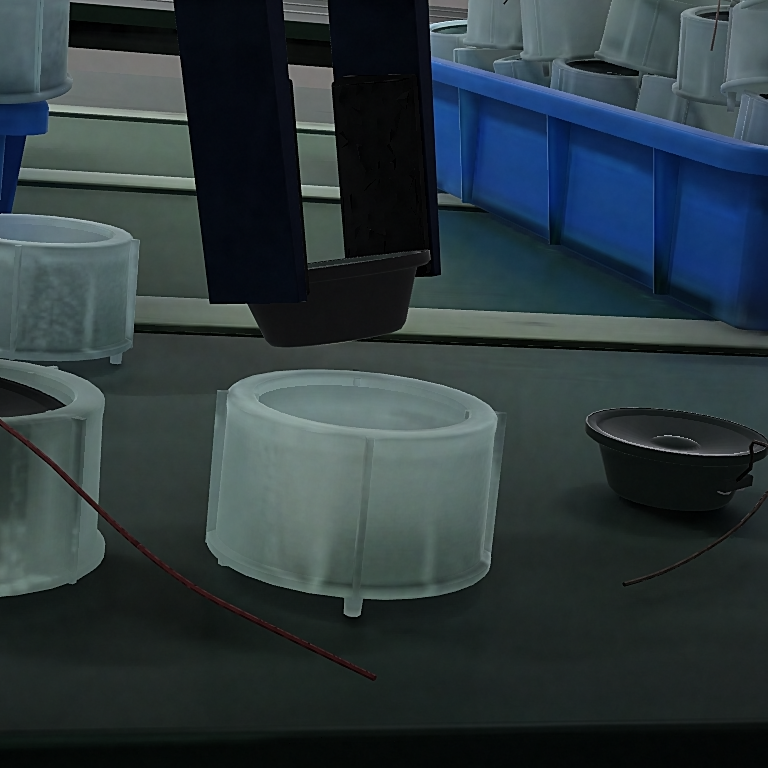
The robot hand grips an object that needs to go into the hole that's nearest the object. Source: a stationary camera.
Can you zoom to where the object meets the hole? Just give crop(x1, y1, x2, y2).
crop(150, 140, 540, 530)
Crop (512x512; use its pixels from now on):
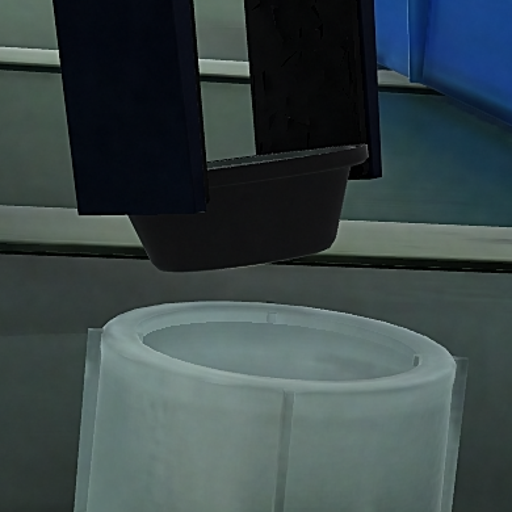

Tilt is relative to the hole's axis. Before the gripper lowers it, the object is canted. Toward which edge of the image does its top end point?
Left

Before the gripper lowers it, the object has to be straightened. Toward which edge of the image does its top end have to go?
Right

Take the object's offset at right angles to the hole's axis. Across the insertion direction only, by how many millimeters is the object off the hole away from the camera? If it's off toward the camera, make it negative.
+35.2 mm

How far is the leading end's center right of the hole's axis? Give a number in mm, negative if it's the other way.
-7.5

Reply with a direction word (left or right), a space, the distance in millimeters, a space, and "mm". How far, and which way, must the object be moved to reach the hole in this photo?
right 7.5 mm

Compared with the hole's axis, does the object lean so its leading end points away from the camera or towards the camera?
towards

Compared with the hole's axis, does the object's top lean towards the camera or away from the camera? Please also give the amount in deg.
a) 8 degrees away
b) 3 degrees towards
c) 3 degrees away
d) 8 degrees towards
a

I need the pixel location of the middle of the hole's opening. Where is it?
[279, 342]

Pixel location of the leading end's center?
[245, 264]

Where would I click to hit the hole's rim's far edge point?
[281, 310]

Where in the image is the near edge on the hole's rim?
[277, 377]

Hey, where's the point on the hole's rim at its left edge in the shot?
[138, 329]

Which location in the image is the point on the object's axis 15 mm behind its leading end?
[235, 185]

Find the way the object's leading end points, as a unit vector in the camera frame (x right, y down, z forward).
[0.13, 0.99, 0.10]

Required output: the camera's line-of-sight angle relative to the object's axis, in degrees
86 degrees

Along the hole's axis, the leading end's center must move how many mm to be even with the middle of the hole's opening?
6.0 mm

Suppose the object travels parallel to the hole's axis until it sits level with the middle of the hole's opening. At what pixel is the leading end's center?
[242, 295]

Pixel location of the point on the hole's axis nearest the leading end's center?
[282, 309]

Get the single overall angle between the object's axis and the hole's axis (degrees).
15 degrees
